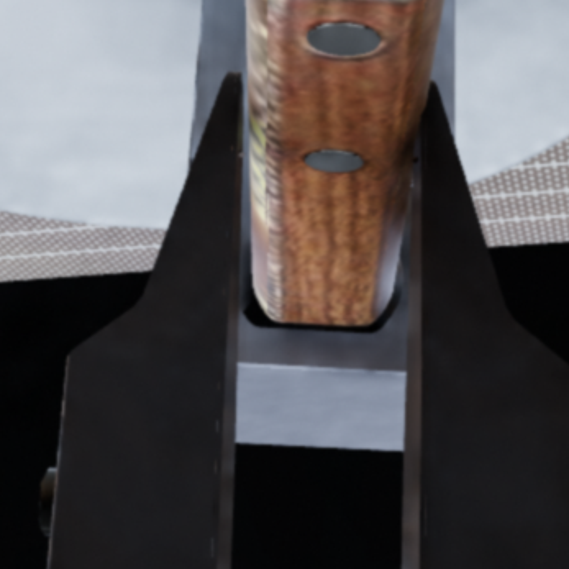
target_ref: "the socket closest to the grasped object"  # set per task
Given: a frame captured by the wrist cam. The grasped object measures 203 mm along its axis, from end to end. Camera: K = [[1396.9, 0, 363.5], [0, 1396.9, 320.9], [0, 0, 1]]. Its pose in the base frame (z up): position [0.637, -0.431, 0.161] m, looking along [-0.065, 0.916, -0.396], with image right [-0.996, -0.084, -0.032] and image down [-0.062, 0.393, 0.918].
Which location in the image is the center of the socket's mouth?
(317, 274)
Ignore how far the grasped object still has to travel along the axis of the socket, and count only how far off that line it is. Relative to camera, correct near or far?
Far
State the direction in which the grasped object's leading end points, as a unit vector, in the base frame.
[-0.03, 0.99, -0.16]
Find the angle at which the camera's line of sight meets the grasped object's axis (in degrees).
15.7°
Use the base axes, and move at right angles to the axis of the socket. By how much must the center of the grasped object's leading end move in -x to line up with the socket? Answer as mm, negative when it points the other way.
-0.8
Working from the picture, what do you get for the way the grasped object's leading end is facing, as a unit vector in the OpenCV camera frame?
[-0.05, 0.24, 0.97]
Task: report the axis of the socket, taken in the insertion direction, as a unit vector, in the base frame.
[0.00, 1.00, 0.00]
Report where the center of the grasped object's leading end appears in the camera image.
(322, 285)
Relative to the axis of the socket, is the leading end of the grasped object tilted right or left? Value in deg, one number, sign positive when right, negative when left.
0.9
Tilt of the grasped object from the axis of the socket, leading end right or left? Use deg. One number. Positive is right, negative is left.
0.9
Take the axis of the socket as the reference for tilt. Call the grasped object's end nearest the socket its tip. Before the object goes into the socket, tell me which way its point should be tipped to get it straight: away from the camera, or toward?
Toward
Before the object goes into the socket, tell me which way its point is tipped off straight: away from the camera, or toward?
Away
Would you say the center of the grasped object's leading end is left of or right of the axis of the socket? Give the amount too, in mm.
Right, 1.0 mm
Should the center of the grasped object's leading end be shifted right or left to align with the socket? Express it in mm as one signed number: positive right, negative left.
-1.0
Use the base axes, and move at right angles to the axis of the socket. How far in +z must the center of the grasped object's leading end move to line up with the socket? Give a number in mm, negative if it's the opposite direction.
-2.7
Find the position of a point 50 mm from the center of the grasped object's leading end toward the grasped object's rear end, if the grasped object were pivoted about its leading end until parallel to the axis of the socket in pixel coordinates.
(348, 93)
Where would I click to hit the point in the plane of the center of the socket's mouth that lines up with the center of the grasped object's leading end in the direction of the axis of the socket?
(321, 291)
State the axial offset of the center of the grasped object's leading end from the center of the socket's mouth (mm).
2.1 mm
